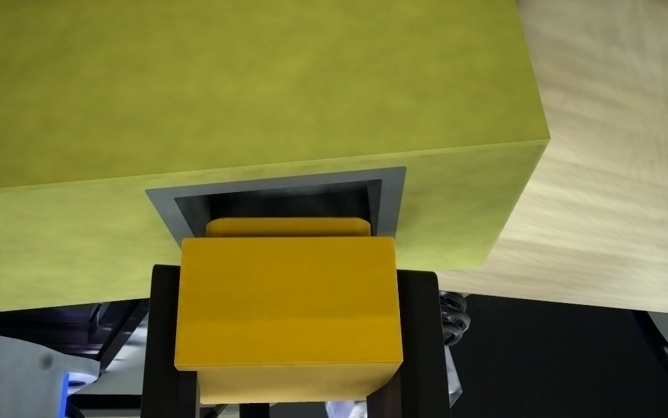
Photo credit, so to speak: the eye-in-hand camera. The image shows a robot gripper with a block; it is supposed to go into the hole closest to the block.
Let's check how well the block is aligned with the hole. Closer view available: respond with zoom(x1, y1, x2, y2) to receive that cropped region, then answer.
zoom(80, 8, 490, 418)
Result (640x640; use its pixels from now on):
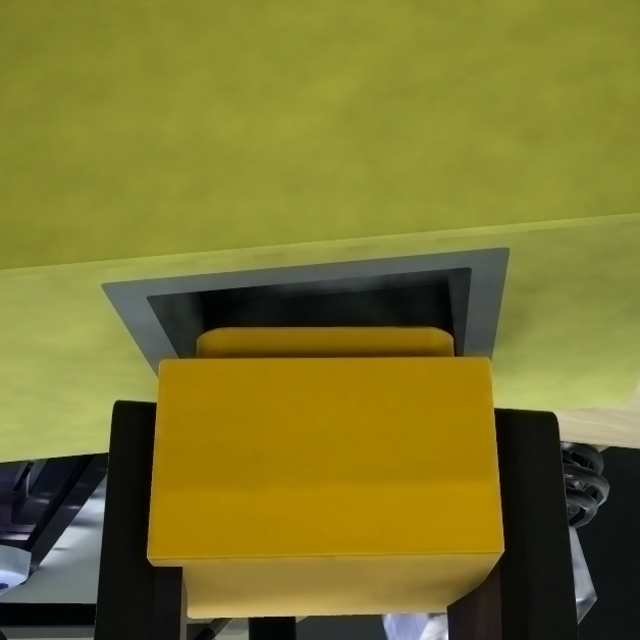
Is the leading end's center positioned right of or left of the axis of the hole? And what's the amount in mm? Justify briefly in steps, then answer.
Leading end at (326, 374), hole at (322, 345)
Gap along the axis ≈ 3.6 mm
Pushed straight in, it lands at (324, 344)
Its miss has a component of 1.6 px right
Scale that way ≈ 8.83 px/mm
Offset = 1.6 / 8.83 = 0.2 mm
Answer: 0.2 mm right
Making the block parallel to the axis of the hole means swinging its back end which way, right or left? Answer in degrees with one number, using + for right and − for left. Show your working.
Leading end at (326, 374)
20 mm back along its center line: (327, 552)
If it were straight, that would be at (338, 552)
The difference has a component of 11.3 px left
At about 9.62 px/mm, that's 11.3 / 9.62 = 1.2 mm
Its back end leans asin(1.2 / 20) = 3° that way, so its leading end points right
Answer: +3
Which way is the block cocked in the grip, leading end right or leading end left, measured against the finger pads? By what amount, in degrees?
0°
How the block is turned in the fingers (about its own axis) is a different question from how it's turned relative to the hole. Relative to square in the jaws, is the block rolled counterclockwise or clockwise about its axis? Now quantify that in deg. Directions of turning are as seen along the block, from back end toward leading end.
7° counterclockwise
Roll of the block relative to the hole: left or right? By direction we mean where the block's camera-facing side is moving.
Right
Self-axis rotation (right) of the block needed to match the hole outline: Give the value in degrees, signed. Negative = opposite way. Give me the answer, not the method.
-5
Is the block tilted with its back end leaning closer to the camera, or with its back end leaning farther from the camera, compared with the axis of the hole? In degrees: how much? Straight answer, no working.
0°
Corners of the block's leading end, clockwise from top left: (193, 326), (456, 324), (433, 412), (217, 415)
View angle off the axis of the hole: 67°
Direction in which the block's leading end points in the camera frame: [-0.03, -0.91, 0.42]
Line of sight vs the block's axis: 68°
